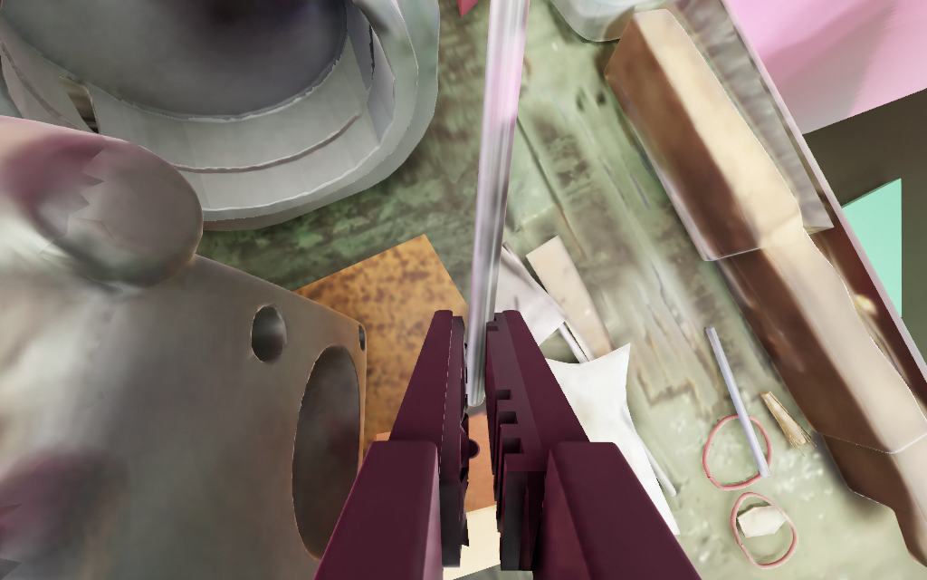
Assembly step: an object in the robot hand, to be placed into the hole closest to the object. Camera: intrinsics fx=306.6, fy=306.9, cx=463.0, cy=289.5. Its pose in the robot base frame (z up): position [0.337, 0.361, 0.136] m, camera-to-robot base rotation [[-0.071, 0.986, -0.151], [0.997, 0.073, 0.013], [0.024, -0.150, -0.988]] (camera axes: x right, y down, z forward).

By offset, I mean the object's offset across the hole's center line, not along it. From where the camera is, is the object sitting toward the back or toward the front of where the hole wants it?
front
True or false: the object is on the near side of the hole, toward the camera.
True
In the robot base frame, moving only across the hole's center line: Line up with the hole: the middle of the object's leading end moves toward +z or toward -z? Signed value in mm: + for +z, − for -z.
-2.9
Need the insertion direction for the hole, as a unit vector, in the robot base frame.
[0.89, 0.00, -0.46]
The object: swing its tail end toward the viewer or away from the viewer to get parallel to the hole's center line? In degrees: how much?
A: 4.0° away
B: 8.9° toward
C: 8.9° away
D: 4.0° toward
C
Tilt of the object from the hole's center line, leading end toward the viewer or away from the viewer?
away
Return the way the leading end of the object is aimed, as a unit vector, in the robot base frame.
[0.81, 0.02, -0.59]
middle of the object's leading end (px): (473, 399)
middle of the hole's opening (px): (466, 448)
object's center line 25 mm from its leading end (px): (482, 307)
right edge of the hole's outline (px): (478, 449)
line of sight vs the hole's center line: 44.4°
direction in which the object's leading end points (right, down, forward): [-0.05, 0.89, 0.46]
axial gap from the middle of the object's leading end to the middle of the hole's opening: 18.1 mm
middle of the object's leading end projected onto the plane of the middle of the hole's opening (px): (467, 458)
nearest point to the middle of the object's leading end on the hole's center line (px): (472, 390)
